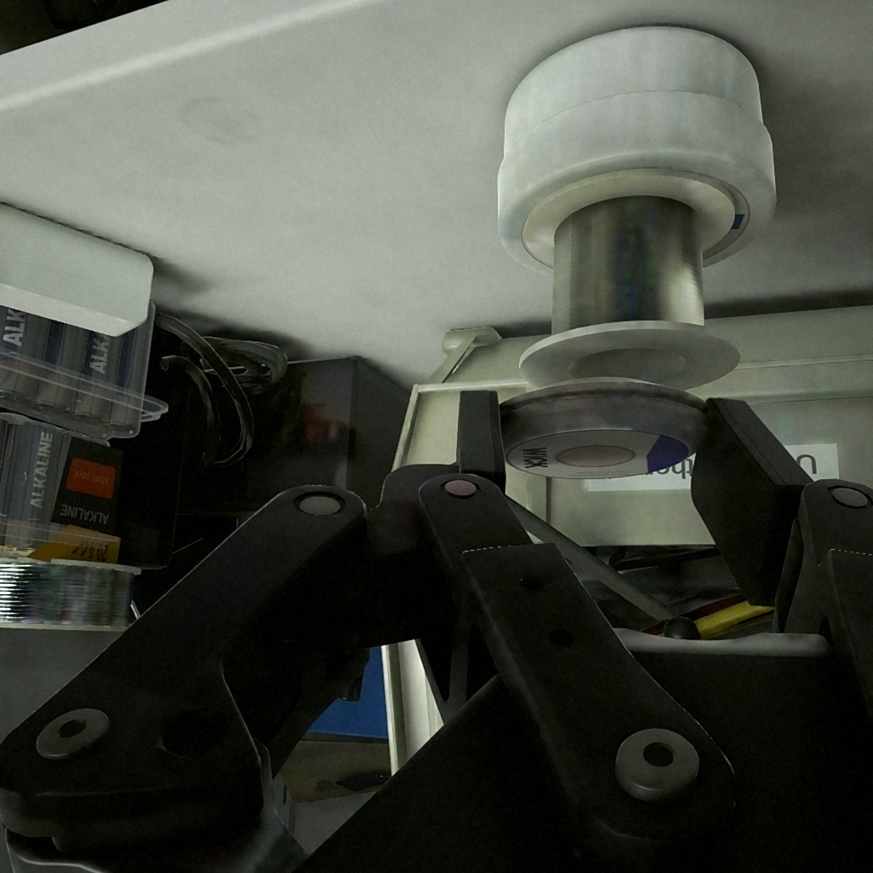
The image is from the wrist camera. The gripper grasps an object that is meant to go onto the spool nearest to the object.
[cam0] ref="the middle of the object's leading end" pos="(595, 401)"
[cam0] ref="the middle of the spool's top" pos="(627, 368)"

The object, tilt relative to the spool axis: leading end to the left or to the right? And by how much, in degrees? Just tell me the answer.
left, 2 degrees
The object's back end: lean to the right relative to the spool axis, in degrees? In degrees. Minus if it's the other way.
2
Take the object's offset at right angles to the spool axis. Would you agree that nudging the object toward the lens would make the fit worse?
Yes
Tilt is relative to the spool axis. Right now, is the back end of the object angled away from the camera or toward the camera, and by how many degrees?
Toward the camera, 4 degrees
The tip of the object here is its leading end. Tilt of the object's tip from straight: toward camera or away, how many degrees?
Away, 4°
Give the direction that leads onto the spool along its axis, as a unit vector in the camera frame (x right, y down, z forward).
[0.04, -0.97, 0.24]
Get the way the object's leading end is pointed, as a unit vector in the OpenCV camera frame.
[0.02, -0.95, 0.30]
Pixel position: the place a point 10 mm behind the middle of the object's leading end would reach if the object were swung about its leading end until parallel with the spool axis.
(595, 450)
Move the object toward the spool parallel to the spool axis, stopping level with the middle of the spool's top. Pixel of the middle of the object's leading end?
(594, 364)
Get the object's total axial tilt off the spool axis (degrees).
4 degrees
